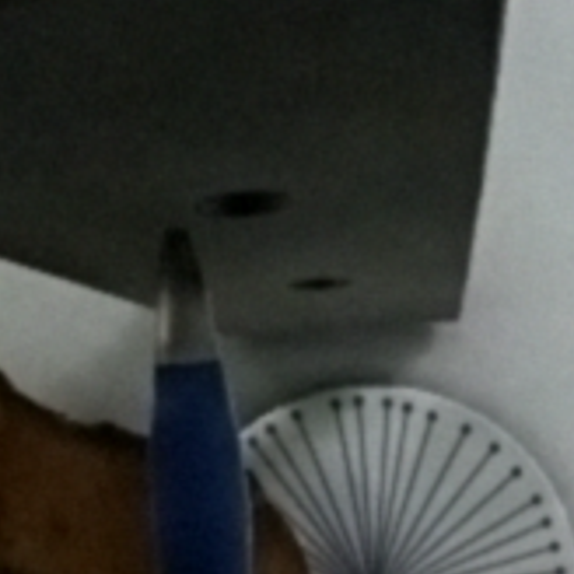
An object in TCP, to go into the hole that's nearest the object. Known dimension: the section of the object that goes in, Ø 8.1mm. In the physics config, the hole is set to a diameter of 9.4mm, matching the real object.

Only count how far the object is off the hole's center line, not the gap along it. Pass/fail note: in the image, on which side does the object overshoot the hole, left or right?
Left
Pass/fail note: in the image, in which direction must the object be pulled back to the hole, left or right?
Right
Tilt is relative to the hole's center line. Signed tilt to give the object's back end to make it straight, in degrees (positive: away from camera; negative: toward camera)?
-7°
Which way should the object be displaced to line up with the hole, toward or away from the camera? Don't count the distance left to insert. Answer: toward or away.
toward
